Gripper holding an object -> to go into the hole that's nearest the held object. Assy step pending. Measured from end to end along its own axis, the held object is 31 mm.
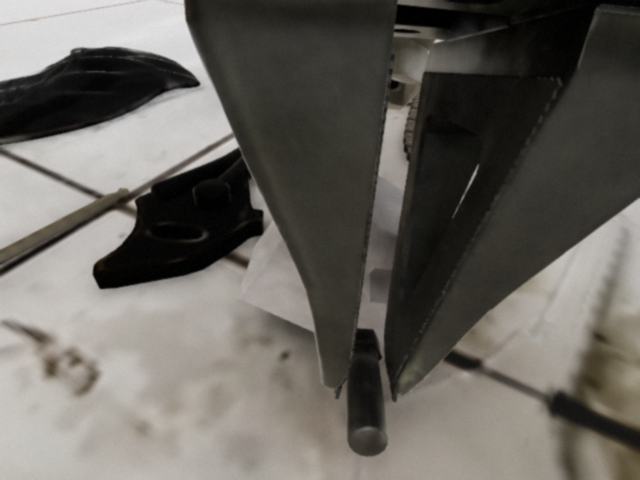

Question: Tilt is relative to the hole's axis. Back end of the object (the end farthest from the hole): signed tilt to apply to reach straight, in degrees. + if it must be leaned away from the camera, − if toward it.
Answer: 17.5°
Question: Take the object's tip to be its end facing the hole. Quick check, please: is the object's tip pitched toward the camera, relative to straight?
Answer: No
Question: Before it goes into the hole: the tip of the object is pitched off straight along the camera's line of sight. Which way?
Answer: Away from the lens
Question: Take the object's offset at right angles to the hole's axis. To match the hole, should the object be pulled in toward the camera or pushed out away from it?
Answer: Pulled in
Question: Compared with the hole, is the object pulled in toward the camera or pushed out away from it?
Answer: Pushed out
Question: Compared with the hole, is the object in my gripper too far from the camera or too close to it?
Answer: It's too far from the camera.
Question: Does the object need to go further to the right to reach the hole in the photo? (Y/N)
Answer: Y
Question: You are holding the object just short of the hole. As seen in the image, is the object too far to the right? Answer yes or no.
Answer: No
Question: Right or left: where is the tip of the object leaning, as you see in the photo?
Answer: left
